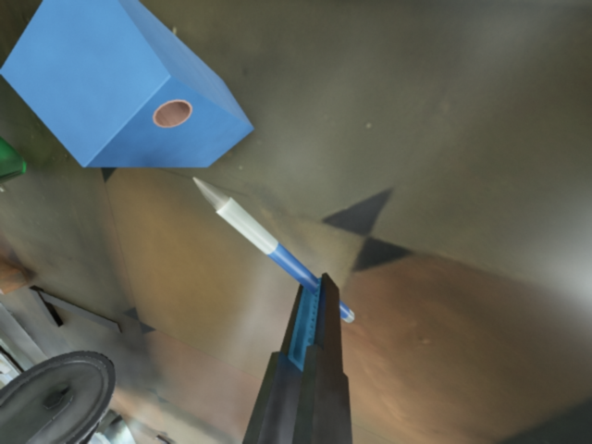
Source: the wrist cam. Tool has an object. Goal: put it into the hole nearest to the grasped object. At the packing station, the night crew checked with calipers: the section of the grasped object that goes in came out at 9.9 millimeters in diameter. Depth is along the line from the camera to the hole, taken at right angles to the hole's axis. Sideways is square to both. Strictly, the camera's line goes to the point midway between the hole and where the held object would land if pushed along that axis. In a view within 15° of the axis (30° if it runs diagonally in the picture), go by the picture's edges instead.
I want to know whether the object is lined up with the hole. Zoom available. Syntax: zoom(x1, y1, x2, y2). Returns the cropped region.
zoom(80, 70, 300, 290)
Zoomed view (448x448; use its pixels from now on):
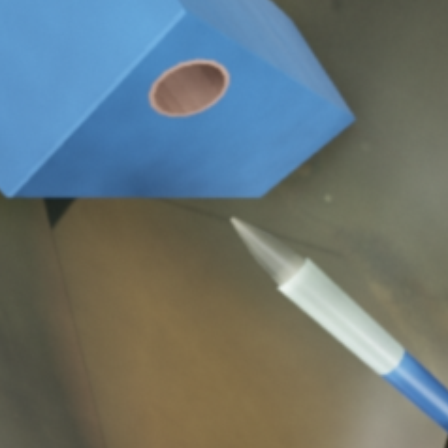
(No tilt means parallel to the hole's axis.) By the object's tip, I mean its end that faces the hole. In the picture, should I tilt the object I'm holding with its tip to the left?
No
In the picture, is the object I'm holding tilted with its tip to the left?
Yes
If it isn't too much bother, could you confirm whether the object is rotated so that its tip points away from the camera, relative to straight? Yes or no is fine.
No
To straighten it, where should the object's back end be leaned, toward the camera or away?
It should be leaned toward the camera.
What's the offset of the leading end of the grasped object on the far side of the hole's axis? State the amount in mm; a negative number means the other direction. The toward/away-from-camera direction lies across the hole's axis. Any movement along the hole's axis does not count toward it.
-1.9
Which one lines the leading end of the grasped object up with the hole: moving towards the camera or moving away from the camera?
away
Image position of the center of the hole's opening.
(191, 89)
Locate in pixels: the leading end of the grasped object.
(231, 218)
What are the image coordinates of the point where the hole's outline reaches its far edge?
(202, 108)
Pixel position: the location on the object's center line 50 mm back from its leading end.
(386, 355)
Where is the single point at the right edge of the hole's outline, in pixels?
(224, 74)
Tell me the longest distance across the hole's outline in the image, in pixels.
74 px
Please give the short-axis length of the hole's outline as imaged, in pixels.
46 px
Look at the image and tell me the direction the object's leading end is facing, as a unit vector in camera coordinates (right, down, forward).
[-0.61, -0.66, -0.45]
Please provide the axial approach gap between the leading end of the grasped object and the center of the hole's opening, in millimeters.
27.1 mm
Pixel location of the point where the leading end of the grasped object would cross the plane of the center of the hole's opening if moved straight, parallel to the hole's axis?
(145, 104)
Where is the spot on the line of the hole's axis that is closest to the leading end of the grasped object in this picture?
(271, 198)
